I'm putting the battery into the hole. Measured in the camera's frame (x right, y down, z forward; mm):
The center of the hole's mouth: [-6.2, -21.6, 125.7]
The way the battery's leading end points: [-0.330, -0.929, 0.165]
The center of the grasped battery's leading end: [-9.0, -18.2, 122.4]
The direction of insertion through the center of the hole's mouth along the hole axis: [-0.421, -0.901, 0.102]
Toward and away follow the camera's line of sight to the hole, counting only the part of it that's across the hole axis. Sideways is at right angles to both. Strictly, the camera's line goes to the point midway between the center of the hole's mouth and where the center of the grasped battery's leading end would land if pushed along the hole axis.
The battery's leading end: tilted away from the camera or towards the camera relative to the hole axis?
Away

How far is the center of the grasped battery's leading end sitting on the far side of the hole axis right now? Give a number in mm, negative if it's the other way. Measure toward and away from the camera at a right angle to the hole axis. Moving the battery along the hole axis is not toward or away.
-3.1

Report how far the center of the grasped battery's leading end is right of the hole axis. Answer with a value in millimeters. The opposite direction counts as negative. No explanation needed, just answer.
-3.9

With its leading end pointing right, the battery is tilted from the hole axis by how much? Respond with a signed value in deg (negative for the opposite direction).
5
